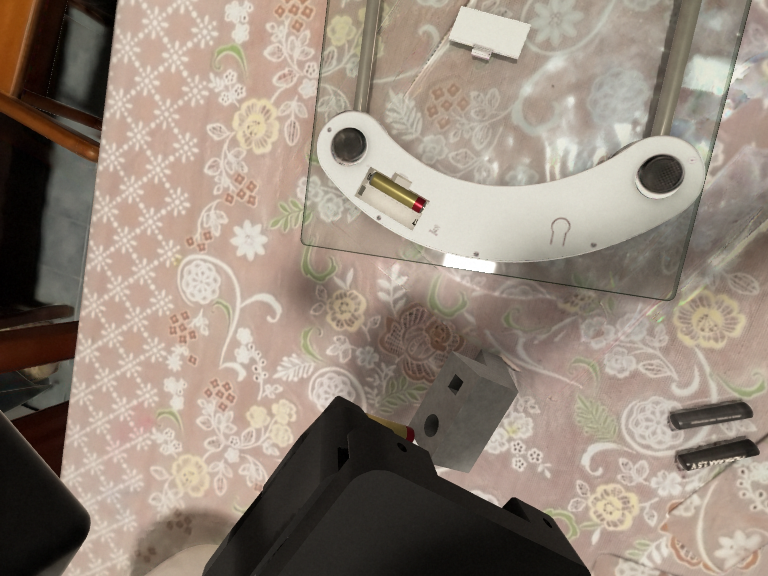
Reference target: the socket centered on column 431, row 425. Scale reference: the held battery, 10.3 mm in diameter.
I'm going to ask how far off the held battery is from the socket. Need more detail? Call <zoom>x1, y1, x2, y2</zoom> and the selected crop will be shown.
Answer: <zoom>360, 400, 460, 500</zoom>
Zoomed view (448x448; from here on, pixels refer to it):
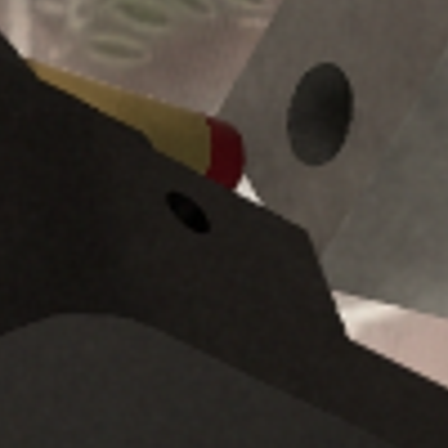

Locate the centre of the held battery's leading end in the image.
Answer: [225, 165]

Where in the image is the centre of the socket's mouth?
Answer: [319, 114]

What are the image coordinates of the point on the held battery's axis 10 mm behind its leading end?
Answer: [169, 149]

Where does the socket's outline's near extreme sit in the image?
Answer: [351, 122]

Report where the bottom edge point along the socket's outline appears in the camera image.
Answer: [308, 166]

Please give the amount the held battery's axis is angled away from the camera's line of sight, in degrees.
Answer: 45°

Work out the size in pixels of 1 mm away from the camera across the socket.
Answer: 5.1

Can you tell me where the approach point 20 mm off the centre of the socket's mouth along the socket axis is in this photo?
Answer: [194, 75]

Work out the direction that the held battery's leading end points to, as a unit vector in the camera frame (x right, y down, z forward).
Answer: [0.73, 0.43, 0.53]

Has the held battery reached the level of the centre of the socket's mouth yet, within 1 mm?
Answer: no

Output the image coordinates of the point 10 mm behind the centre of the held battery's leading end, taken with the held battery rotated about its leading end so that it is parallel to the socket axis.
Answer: [162, 147]

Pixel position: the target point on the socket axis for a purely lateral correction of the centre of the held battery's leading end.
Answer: [269, 98]

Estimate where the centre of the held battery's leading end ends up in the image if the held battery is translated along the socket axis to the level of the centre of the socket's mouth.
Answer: [276, 180]

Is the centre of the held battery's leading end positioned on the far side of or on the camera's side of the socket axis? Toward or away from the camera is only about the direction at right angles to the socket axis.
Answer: far side

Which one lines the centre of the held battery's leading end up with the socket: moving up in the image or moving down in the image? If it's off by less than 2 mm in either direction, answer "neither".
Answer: up

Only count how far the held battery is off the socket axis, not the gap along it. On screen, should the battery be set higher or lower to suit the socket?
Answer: higher
